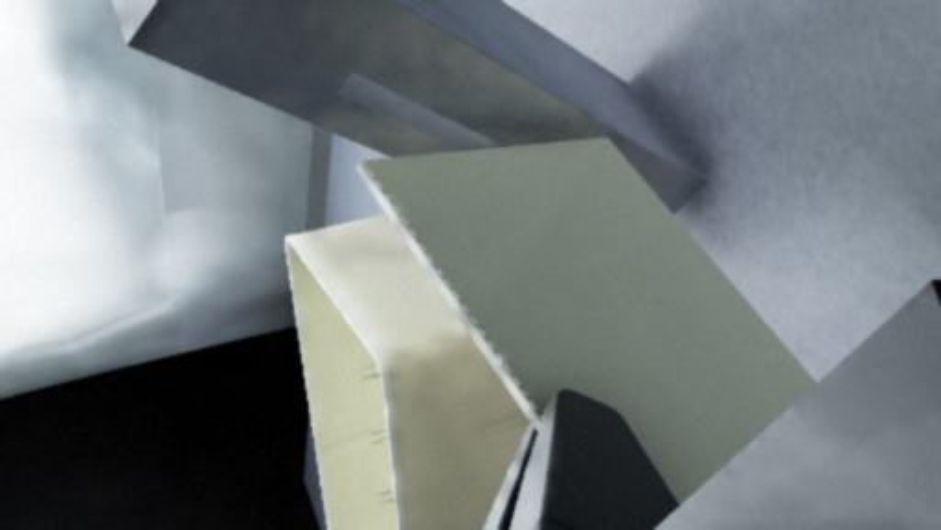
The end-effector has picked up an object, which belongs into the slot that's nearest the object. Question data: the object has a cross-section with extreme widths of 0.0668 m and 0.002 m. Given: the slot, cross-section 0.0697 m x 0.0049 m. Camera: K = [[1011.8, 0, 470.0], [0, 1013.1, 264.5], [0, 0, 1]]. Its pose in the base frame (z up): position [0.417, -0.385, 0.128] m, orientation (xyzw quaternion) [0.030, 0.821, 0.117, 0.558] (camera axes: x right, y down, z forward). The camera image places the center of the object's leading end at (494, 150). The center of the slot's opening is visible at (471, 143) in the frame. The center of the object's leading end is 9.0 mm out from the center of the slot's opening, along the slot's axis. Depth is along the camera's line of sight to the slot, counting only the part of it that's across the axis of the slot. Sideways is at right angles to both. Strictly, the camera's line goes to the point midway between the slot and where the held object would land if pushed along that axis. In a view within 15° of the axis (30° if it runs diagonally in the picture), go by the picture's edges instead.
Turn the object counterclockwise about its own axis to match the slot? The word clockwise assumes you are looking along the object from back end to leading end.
no
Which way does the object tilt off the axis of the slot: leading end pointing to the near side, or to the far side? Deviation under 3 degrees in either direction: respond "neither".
near side
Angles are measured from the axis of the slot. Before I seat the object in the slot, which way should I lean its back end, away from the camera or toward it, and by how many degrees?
Toward the camera, by 12 degrees.
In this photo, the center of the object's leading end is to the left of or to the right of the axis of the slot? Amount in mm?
right, 3.0 mm
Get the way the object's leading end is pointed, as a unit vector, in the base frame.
[0.64, -0.75, 0.18]
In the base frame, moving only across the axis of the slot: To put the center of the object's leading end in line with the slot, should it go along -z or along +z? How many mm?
+z, 0.1 mm
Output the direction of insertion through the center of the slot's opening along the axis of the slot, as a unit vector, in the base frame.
[0.74, -0.67, 0.00]
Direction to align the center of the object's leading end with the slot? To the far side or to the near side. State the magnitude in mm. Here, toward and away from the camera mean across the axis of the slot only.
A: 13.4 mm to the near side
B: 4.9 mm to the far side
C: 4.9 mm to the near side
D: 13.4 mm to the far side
B
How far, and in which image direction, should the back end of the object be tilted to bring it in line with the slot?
5° to the left
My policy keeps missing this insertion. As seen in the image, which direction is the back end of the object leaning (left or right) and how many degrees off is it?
Right, 5 degrees
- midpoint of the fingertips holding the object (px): (578, 420)
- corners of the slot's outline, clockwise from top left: (352, 72), (578, 183), (564, 197), (336, 92)
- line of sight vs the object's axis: 62 degrees
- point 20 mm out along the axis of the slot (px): (513, 210)
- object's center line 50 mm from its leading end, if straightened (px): (619, 347)
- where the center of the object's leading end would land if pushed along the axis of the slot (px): (476, 121)
